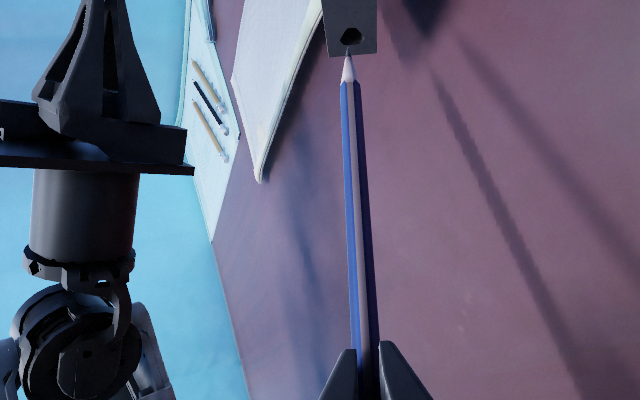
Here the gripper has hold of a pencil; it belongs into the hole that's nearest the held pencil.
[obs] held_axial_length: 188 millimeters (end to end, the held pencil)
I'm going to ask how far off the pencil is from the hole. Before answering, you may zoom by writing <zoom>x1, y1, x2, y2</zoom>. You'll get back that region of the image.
<zoom>290, 0, 430, 140</zoom>
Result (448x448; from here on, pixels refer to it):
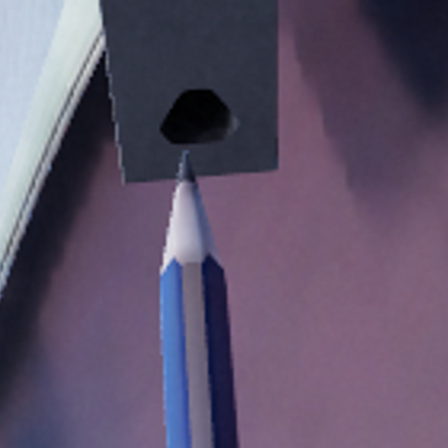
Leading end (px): (184, 151)
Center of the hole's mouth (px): (198, 119)
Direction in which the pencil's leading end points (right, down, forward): [-0.01, -0.86, 0.50]
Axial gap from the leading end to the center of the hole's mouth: 7.0 mm
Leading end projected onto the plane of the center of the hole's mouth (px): (182, 105)
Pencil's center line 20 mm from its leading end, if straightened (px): (191, 292)
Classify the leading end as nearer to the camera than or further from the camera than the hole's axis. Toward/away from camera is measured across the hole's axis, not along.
Nearer
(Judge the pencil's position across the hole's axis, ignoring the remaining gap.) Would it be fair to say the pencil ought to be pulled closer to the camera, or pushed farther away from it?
pushed
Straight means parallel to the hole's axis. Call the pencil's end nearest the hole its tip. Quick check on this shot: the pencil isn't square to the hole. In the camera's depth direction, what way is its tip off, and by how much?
Away from the camera, 5°
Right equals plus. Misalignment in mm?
-1.8 mm
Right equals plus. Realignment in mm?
1.8 mm
